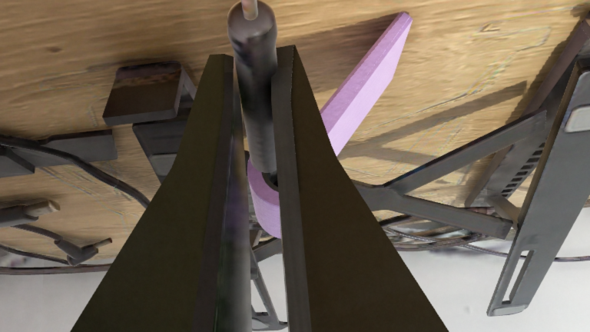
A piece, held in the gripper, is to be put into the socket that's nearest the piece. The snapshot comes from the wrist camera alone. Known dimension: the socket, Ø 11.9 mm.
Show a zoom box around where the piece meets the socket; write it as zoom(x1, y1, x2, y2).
zoom(190, 100, 360, 270)
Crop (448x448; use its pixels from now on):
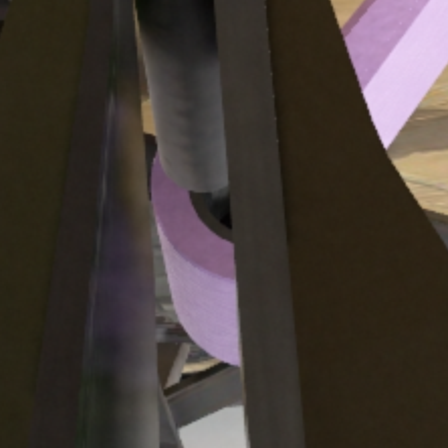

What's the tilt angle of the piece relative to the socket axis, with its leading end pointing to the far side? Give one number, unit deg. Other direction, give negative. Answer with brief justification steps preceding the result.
If it were straight, the piece would be seen about 20° from end-on
It's seen about 23° from end-on
Its rear end leans 23 - 20 = 3° to the far side, so its leading end points to the near side
Answer: -3

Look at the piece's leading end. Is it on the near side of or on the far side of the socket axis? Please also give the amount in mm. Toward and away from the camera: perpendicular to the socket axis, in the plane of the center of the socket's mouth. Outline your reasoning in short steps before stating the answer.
Leading end at x=204, y=155, socket at x=257, y=180
Gap along the axis ≈ 18.2 mm
Pushed straight in, it lands at x=210, y=215
Its miss has a component of 32.3 px to the near side
Scale that way ≈ 9.19 px/mm
Offset = 32.3 / 9.19 = 3.5 mm
Answer: near side, 3.5 mm

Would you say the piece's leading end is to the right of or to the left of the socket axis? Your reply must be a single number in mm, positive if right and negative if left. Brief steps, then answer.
Leading end at x=204, y=155, socket at x=257, y=180
Gap along the axis ≈ 18.2 mm
Pushed straight in, it lands at x=210, y=215
Its miss has a component of 49.2 px left
Scale that way ≈ 9.64 px/mm
Offset = 49.2 / 9.64 = 5.1 mm
Answer: -5.1

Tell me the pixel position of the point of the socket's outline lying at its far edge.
x=254, y=126

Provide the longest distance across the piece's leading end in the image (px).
89 px

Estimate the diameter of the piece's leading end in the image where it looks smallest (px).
82 px

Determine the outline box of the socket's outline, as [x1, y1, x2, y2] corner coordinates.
[200, 126, 314, 235]

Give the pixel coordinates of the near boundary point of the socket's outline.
x=260, y=235

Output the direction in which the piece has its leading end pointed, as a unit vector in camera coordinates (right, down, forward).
[0.00, 0.37, 0.93]

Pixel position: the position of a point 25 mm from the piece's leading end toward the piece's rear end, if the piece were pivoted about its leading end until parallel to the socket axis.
x=193, y=44
